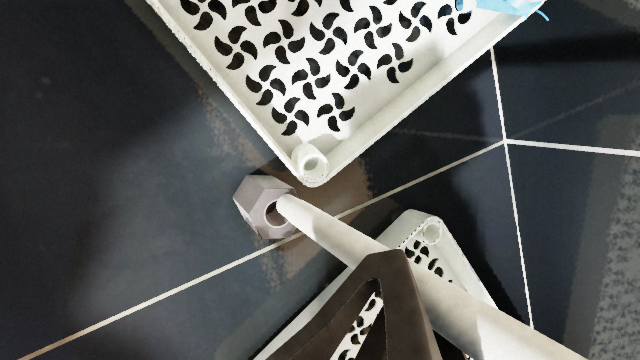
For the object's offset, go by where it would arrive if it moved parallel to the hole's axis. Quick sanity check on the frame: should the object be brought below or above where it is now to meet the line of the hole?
Below
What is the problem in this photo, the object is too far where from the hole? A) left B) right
B
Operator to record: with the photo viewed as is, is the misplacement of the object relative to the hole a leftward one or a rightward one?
Rightward
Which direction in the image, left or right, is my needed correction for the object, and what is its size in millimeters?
Left, 4.6 mm
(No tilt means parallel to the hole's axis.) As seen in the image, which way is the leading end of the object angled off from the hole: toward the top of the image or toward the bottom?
top
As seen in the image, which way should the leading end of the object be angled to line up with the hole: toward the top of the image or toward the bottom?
bottom
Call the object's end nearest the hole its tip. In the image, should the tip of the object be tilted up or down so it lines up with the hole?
down
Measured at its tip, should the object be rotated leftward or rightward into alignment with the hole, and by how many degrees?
Rightward, 4°
